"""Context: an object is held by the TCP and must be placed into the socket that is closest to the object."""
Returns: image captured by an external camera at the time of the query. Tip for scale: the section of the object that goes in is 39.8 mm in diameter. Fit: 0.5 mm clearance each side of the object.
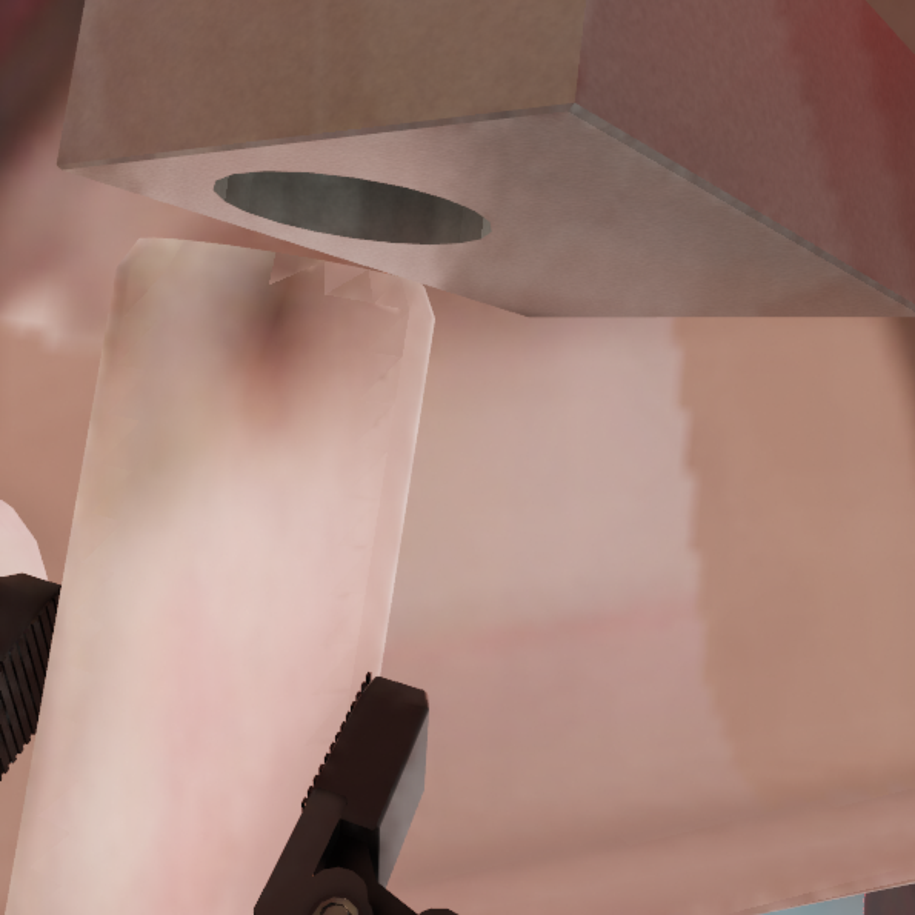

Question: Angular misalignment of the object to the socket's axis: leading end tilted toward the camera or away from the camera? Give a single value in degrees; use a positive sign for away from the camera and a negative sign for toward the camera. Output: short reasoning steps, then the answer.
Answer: If it were straight, the object would be seen about 80° from end-on
It's seen about 86° from end-on
Its tail end leans 86 - 80 = 6° away from the camera, so its leading end points toward the camera
Final answer: -6
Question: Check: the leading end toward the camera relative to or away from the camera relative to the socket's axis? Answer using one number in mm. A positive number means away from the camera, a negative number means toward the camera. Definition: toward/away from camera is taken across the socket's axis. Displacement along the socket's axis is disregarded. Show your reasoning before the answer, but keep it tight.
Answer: Leading end at [285, 264], socket at [355, 211]
Gap along the axis ≈ 12.9 mm
Pushed straight in, it lands at [299, 167]
Its miss has a component of 34.7 px toward the camera
Scale that way ≈ 1.65 px/mm
Offset = 34.7 / 1.65 = 21.0 mm
Final answer: -21.0
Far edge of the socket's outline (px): [349, 238]
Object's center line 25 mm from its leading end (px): [254, 459]
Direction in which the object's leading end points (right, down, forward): [0.14, -0.99, 0.06]
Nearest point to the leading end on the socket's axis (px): [344, 297]
